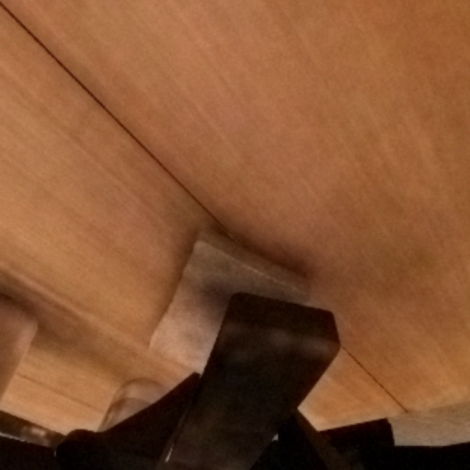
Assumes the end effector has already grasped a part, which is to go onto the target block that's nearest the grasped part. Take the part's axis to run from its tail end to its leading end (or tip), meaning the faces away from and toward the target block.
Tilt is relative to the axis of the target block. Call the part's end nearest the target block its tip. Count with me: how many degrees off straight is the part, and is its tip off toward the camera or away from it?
11 degrees, away from the camera.
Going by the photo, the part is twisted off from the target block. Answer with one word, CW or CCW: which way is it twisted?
CCW
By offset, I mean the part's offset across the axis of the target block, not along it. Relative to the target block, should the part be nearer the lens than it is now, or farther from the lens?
Nearer
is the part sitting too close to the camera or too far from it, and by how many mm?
too far from the camera, 2.8 mm
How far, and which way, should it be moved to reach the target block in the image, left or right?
23.1 mm left
